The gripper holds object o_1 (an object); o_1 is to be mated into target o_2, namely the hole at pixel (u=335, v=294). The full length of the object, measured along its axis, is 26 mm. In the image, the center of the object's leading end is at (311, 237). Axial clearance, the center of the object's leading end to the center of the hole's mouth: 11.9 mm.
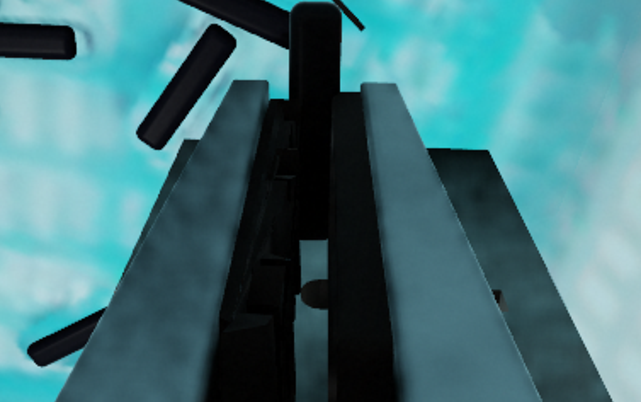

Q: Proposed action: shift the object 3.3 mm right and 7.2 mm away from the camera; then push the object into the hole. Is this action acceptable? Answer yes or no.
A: Yes. It's already straight, so go ahead.
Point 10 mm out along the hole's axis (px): (339, 225)
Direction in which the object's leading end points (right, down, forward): [-0.02, 0.86, 0.50]
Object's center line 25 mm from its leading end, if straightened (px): (319, 14)
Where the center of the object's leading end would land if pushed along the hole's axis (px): (308, 323)
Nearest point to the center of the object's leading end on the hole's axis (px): (340, 212)
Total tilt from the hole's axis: 1°
